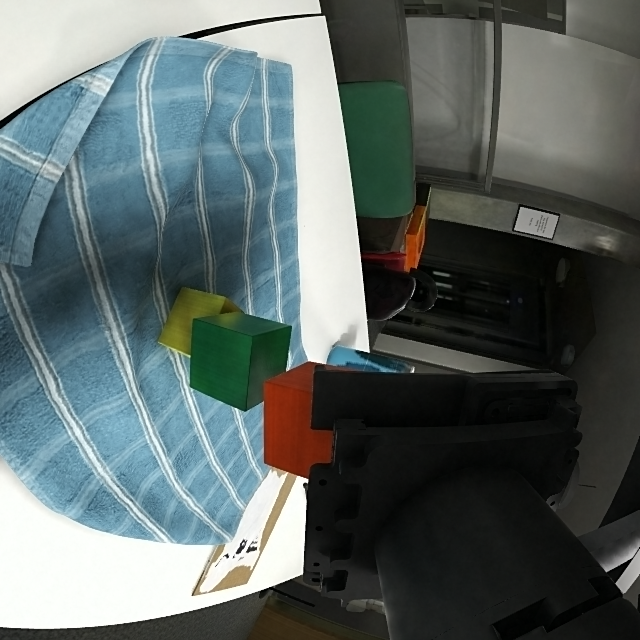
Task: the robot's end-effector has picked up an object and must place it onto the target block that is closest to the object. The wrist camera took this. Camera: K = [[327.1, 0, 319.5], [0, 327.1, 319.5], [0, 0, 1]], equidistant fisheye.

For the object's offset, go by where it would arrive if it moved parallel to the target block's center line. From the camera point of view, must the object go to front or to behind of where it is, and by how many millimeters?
To behind, 12.4 mm
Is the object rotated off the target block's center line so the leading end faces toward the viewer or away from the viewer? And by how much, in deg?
Away, 5°
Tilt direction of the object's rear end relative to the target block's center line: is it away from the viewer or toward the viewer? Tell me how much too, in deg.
Toward, 5°
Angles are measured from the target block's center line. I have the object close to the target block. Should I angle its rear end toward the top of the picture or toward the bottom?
Bottom
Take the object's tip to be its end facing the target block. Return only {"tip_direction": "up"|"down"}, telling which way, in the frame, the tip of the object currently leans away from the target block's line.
{"tip_direction": "down"}
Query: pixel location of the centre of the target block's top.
(270, 366)
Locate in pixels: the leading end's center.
(286, 409)
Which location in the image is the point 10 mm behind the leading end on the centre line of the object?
(301, 413)
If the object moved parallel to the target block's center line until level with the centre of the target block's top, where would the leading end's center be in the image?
(250, 396)
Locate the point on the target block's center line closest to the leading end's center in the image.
(305, 377)
